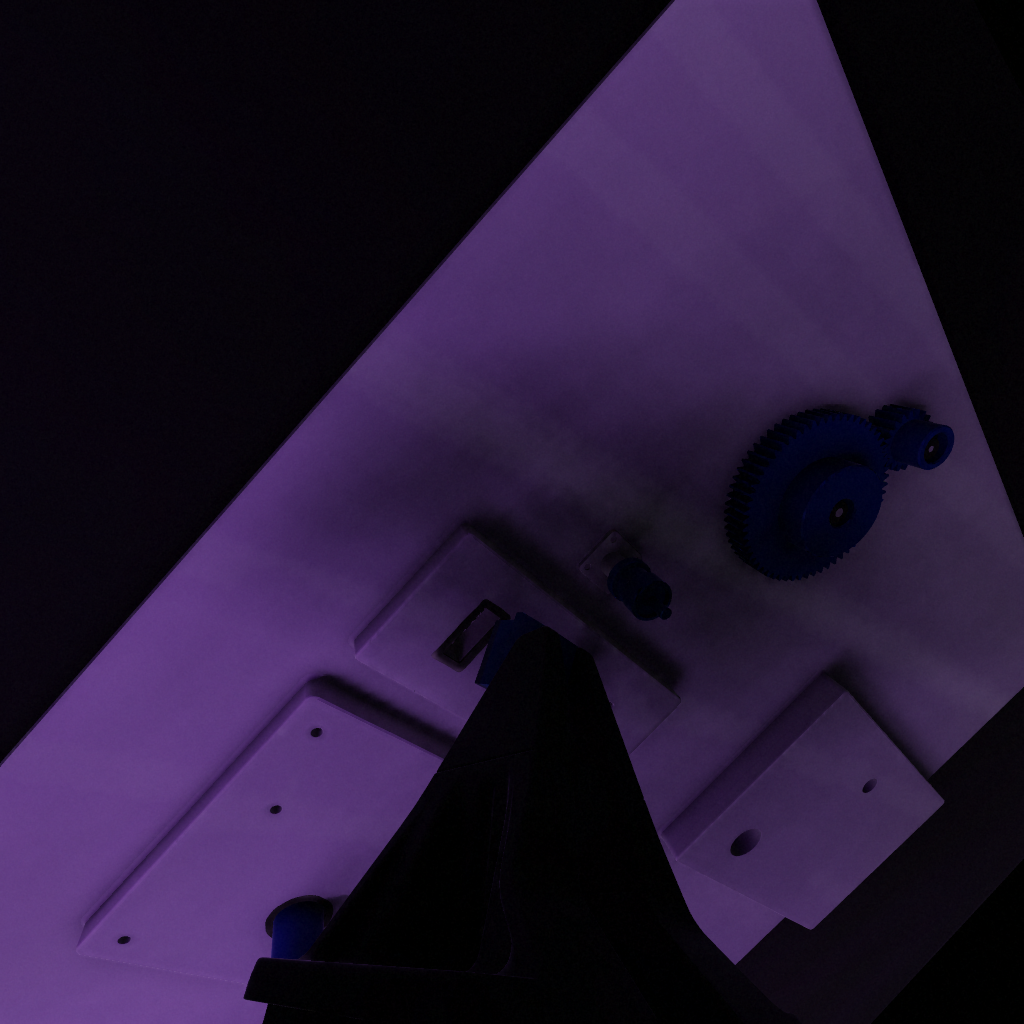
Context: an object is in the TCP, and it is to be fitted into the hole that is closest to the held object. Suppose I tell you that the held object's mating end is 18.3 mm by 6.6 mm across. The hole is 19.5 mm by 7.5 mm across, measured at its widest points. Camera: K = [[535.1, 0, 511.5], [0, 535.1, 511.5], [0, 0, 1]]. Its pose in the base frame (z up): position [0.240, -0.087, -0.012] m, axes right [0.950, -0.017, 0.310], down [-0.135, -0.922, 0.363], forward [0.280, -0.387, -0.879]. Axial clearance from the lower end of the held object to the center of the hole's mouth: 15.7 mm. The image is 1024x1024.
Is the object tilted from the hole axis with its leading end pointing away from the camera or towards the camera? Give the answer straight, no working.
away
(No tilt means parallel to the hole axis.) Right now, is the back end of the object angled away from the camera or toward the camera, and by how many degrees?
Toward the camera, 19 degrees
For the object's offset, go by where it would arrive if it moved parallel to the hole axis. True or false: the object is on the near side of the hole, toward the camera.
True
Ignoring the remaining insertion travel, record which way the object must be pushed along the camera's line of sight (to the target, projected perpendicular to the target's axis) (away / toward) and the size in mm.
Away, 2.8 mm
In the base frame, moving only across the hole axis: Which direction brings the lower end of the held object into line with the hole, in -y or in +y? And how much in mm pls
-y, 3.7 mm
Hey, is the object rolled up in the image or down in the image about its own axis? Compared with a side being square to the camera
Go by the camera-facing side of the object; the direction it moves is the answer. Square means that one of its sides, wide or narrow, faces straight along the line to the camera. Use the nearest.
up
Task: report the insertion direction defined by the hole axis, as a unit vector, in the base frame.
[0.00, 0.00, -1.00]
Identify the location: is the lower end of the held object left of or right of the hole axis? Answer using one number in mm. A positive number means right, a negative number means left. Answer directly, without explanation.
3.4
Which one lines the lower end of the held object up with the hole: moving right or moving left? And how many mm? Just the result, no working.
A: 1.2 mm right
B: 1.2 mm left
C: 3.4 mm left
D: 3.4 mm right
C
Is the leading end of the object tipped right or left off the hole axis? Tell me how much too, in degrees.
left, 34°
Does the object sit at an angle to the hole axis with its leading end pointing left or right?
left
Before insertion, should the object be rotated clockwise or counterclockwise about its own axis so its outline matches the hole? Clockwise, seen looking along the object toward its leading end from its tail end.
clockwise
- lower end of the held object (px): [493, 655]
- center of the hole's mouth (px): [472, 636]
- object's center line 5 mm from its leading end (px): [505, 655]
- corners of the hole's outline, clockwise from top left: [485, 607], [502, 619], [459, 664], [442, 653]
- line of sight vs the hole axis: 37°
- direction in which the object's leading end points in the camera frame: [-0.66, 0.17, 0.73]
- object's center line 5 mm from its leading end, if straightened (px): [499, 666]
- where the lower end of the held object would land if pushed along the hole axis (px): [479, 624]
